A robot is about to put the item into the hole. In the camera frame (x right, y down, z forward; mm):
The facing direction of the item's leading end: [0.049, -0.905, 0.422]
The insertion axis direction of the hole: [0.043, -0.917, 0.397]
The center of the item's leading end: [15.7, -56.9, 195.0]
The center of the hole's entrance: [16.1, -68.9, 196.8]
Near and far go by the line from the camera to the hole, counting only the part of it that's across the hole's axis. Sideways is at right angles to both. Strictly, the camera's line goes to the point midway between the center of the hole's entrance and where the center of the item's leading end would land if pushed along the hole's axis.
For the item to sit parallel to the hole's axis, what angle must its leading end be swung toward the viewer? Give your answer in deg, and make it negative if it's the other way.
2

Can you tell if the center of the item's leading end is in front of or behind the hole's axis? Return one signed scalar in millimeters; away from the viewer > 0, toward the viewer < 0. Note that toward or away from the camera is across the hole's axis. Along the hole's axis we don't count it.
3.1

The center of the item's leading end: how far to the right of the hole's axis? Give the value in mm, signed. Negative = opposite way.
-0.1
